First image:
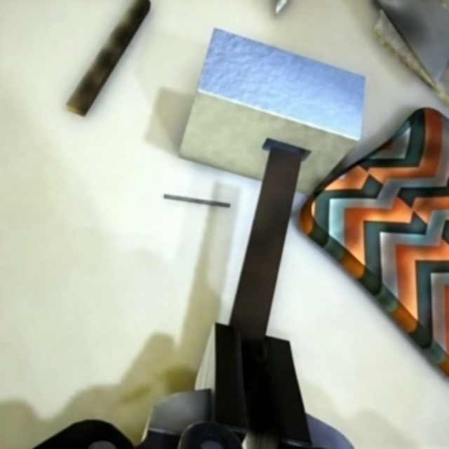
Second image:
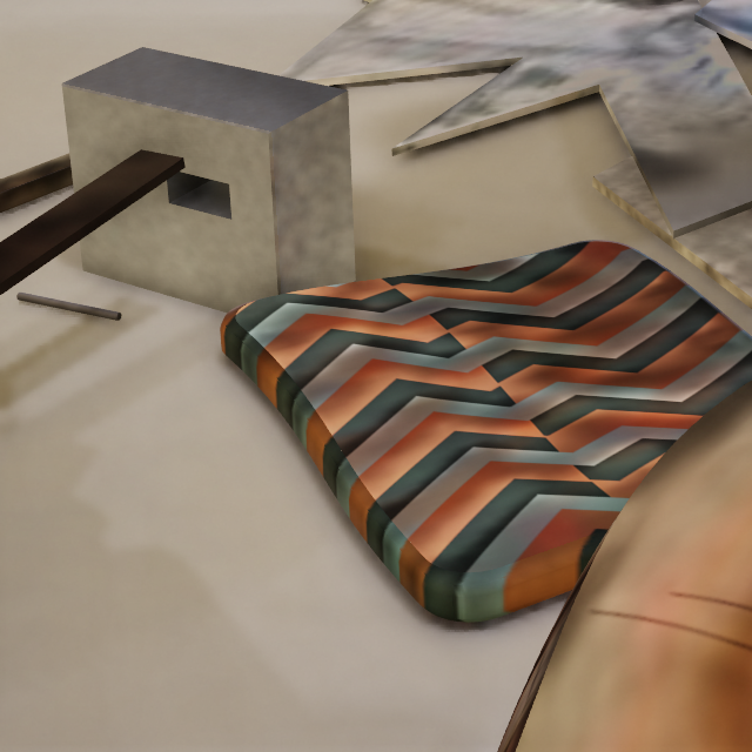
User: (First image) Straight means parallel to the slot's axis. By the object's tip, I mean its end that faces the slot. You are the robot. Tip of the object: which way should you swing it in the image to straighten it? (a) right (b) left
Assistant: b
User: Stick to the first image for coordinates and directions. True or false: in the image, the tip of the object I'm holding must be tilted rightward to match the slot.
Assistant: False
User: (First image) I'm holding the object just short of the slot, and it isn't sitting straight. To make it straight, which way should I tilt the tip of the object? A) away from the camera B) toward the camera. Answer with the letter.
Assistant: A
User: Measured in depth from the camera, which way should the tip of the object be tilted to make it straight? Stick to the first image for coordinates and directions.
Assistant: Away from the camera
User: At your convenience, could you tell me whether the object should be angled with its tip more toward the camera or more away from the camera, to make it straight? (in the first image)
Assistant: Away
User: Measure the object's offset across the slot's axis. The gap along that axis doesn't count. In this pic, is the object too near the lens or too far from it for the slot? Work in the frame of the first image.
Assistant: Too near
